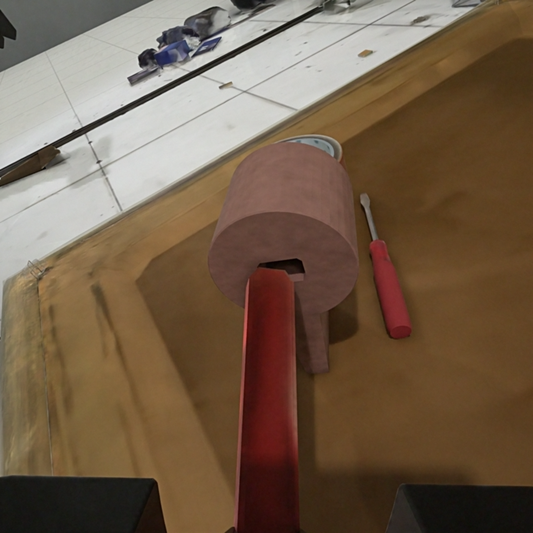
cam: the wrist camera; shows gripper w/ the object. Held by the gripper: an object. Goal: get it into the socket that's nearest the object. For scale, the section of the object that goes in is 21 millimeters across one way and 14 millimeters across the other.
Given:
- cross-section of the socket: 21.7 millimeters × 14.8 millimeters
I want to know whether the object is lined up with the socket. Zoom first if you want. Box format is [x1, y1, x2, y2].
[140, 190, 410, 460]
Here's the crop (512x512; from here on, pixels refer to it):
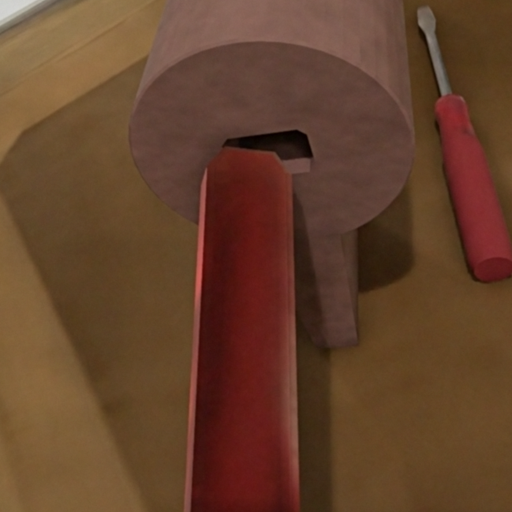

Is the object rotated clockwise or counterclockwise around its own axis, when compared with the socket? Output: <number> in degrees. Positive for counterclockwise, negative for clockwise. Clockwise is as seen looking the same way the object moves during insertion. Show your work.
Across its leading end, its midline runs from (217, 156) to (274, 163)
Matched to the socket, that would run from (218, 163) to (274, 155)
So it's rolled about 27° clockwise
Final answer: -27

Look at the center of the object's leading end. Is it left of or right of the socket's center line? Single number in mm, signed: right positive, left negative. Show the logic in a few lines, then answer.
Leading end at (246, 159), socket at (269, 155)
Gap along the axis ≈ 2.2 mm
Pushed straight in, it lands at (247, 153)
Its miss has a component of 21.9 px left
Scale that way ≈ 3.99 px/mm
Offset = 21.9 / 3.99 = 5.5 mm
Final answer: -5.5

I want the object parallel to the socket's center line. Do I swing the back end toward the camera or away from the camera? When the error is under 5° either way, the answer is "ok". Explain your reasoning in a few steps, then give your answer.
If it were straight, the object would be seen about 45° from end-on
It's seen about 58° from end-on
Its back end leans 58 - 45 = 13° away from the camera, so its leading end points toward the camera
Final answer: Toward

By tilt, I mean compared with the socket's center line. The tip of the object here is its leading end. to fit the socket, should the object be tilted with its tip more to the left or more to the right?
right

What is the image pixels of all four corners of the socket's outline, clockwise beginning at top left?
(219, 140), (305, 128), (317, 170), (235, 180)

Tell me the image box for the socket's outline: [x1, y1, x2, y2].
[219, 128, 317, 180]

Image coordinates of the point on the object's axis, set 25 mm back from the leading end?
(244, 251)

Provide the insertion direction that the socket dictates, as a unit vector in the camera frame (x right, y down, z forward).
[0.11, -0.69, 0.71]

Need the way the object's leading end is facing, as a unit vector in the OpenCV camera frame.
[0.03, -0.84, 0.55]

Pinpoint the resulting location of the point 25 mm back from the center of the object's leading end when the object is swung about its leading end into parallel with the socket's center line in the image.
(235, 237)
